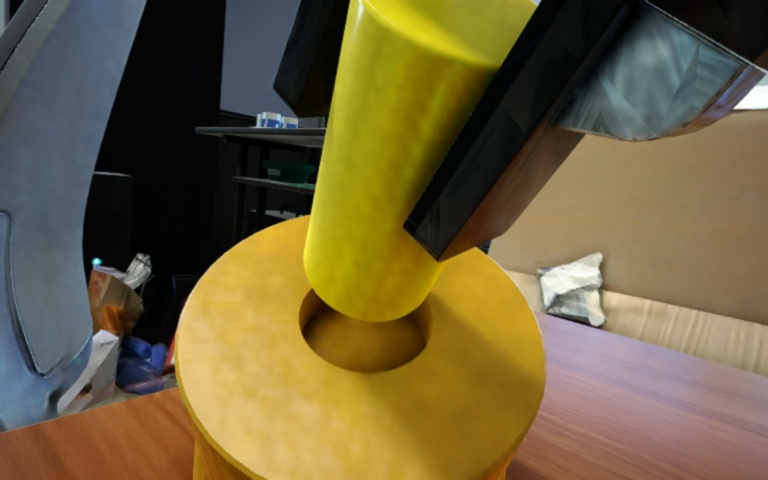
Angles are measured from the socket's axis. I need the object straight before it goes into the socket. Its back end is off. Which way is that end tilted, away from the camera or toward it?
Toward the camera.

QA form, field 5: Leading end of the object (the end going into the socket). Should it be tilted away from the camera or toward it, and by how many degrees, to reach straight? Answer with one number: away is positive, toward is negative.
-10°

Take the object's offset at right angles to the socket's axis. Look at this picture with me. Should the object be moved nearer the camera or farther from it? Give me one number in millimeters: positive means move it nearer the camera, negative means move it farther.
+6 mm

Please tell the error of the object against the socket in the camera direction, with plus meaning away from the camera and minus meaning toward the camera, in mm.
+6 mm

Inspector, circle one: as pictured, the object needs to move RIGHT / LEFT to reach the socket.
Right

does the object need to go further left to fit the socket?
no

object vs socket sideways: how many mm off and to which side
1 mm, left

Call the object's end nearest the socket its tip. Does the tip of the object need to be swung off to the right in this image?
Yes.

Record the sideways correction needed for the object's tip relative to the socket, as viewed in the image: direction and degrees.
Right, 10°
